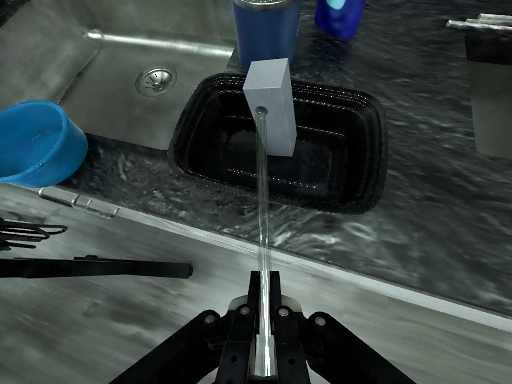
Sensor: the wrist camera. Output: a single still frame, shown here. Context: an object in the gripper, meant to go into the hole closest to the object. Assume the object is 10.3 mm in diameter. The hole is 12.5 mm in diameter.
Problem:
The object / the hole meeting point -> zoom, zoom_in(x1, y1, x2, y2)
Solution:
zoom_in(210, 60, 310, 160)
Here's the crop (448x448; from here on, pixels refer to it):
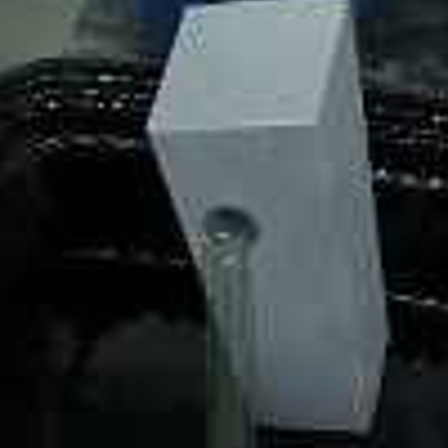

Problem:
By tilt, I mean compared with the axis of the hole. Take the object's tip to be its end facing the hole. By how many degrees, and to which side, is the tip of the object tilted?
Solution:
14° to the left

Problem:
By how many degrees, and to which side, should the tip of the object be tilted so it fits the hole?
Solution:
14° to the right

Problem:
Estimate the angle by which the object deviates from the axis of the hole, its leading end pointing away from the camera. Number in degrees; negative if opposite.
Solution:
-1
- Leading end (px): (226, 245)
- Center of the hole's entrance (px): (231, 229)
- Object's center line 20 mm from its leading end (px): (228, 326)
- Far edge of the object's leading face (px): (222, 261)
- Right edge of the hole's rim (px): (258, 238)
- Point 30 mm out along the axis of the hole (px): (199, 343)
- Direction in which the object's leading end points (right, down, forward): [-0.02, -0.96, 0.29]
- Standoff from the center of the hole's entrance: 3.8 mm
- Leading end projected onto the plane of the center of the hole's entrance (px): (230, 231)
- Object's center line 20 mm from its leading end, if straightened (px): (205, 321)
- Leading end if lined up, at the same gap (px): (227, 243)
